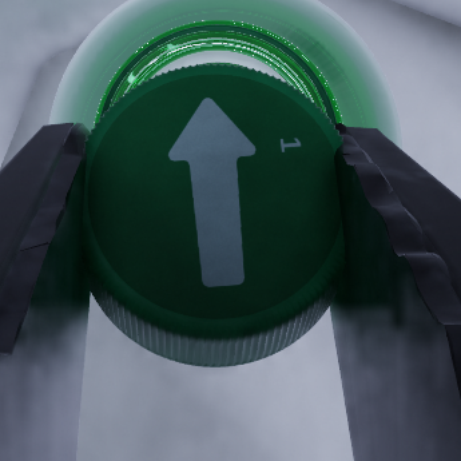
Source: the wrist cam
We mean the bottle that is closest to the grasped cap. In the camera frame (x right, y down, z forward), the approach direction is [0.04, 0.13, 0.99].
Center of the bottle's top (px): (216, 143)
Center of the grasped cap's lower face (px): (213, 229)
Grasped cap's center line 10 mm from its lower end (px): (215, 199)
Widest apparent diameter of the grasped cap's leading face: 273 px
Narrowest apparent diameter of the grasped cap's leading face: 263 px
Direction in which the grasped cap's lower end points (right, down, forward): [0.00, 0.47, 0.88]
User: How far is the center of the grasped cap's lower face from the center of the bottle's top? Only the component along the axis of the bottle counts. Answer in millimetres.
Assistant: Can't tell exactly from nearly end-on: about 6 to 22 mm. A side view would help.
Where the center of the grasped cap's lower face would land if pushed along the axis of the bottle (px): (214, 226)
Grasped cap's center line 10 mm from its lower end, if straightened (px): (212, 233)
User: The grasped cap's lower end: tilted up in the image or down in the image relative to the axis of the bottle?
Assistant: Down
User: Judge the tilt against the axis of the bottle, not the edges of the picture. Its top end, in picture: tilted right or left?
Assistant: right
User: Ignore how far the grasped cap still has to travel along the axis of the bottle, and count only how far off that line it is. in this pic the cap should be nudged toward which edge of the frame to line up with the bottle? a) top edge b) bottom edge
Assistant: a
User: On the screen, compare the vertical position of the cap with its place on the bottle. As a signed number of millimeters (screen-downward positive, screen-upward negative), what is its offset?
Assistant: +10 mm
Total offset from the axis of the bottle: 10 mm
